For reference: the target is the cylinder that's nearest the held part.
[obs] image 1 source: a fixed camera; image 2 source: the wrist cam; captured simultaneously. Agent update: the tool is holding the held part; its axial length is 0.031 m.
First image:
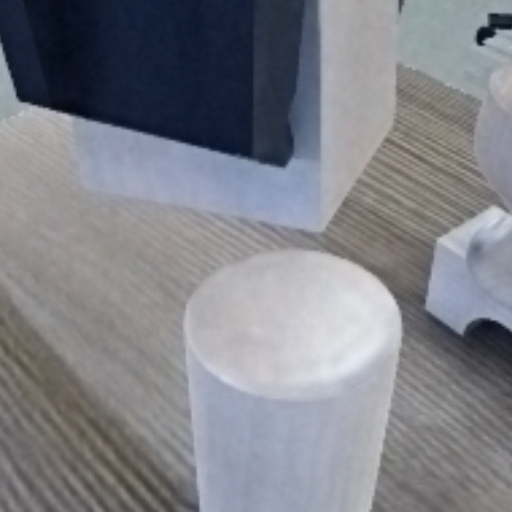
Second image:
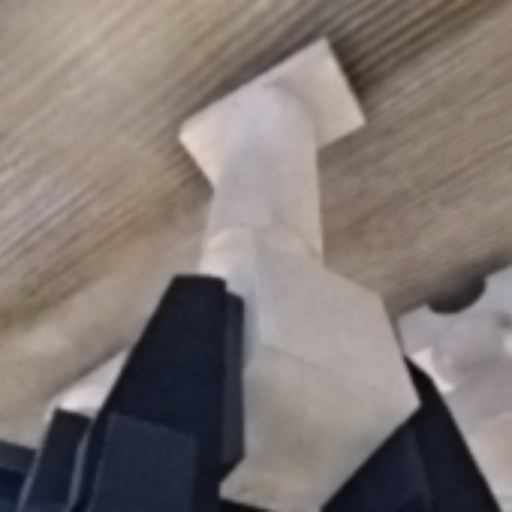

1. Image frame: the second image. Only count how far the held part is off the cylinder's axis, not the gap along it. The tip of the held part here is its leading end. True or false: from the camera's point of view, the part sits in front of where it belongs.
True
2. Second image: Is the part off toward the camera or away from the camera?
toward the camera
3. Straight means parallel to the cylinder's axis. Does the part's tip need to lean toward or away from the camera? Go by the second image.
It needs to lean toward the camera.
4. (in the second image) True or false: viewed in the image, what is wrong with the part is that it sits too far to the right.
True
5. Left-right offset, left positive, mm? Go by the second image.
-4.7 mm
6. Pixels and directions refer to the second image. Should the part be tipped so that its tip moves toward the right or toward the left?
Its tip should move toward the right.
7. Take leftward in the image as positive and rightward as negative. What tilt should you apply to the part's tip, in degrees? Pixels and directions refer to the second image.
-5°
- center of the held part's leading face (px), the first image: (247, 153)
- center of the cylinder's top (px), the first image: (293, 314)
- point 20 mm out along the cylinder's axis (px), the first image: (298, 193)
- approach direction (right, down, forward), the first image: [0.01, 0.70, 0.72]
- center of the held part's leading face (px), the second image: (280, 320)
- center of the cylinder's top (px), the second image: (260, 277)
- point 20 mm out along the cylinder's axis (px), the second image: (256, 331)
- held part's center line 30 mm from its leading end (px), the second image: (294, 432)
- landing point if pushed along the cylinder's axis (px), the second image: (282, 258)
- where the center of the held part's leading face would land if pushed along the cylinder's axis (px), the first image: (248, 293)
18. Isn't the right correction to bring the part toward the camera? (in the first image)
Yes
